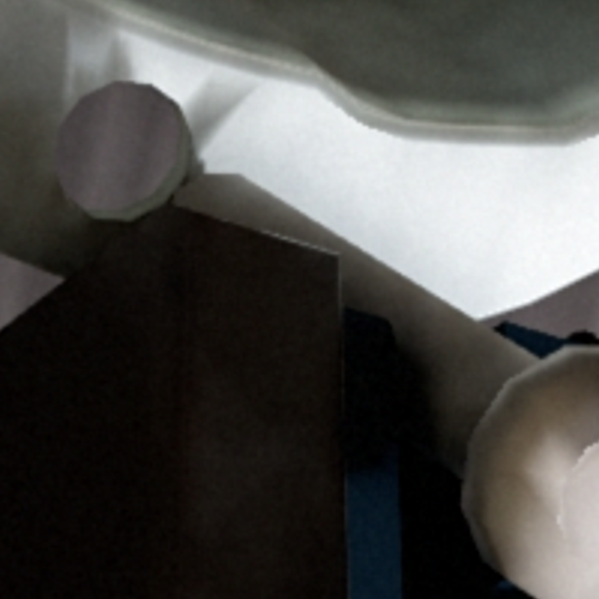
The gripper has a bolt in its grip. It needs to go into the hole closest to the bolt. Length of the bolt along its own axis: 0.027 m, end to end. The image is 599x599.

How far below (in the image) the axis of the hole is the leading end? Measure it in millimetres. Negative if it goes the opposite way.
2
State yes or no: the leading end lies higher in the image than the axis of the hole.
no
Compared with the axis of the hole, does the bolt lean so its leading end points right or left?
left
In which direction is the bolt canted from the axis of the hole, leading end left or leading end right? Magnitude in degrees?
left, 5 deg
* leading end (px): (207, 228)
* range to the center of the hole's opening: 14.7 cm
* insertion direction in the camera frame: [-0.34, -0.23, 0.91]
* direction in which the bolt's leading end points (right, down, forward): [-0.42, -0.23, 0.88]
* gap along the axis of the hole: 2 mm
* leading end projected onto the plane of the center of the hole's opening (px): (191, 214)
